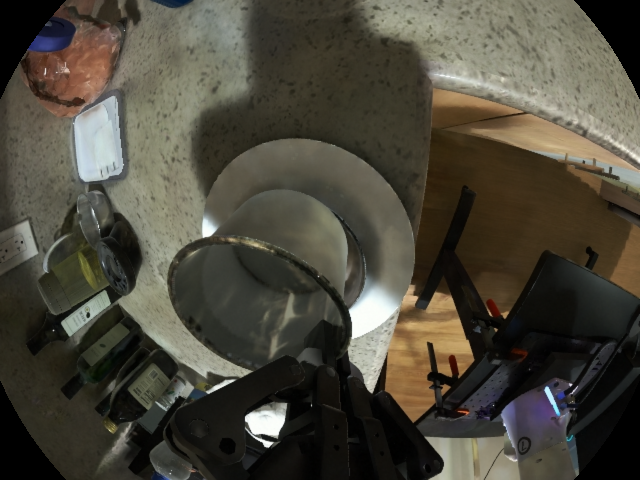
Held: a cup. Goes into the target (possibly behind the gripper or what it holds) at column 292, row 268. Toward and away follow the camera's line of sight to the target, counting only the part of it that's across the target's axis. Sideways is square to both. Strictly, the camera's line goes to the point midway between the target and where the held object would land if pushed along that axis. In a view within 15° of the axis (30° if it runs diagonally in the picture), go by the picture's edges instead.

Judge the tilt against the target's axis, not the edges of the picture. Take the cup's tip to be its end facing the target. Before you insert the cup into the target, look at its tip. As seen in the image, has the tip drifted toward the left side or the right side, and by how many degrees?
The left side, 9 degrees

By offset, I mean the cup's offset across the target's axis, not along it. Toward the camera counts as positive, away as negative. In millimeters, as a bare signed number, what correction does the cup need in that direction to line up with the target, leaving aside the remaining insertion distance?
-30.5

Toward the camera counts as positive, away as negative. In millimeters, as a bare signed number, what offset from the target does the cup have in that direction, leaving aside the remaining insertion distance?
30.5
